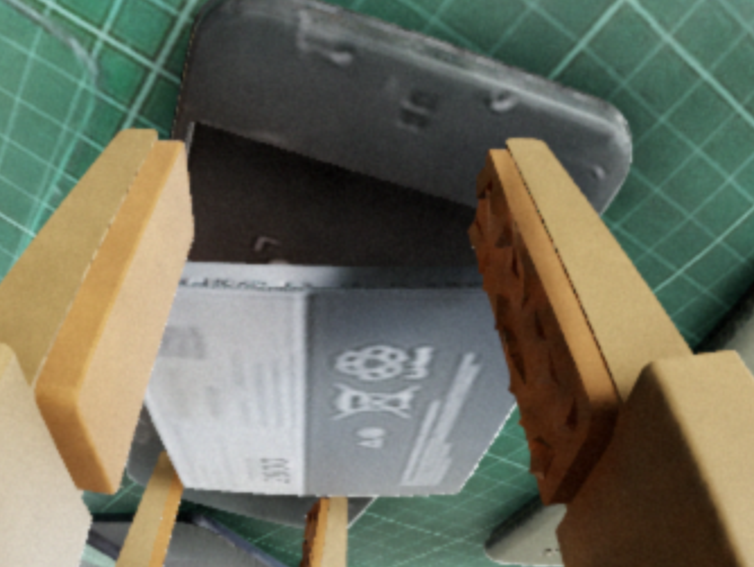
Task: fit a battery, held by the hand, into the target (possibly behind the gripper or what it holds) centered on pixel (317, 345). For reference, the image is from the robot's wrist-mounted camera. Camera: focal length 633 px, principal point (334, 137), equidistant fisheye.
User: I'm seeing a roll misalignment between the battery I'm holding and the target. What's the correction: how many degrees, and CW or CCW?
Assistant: 14° CW
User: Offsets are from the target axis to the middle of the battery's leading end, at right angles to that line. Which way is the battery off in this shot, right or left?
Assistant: It's off to the right.
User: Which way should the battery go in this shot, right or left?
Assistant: It should go left.
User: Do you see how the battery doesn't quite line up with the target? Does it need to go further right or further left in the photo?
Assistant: It needs to go further left.
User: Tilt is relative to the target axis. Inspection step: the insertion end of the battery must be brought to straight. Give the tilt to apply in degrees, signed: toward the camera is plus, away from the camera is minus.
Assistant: -7°
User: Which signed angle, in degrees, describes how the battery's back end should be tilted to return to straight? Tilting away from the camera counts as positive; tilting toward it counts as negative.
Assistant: -7°
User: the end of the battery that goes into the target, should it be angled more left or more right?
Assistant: right
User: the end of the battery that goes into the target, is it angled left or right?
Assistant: left
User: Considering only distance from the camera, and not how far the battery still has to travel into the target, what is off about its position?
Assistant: It is too close to the camera
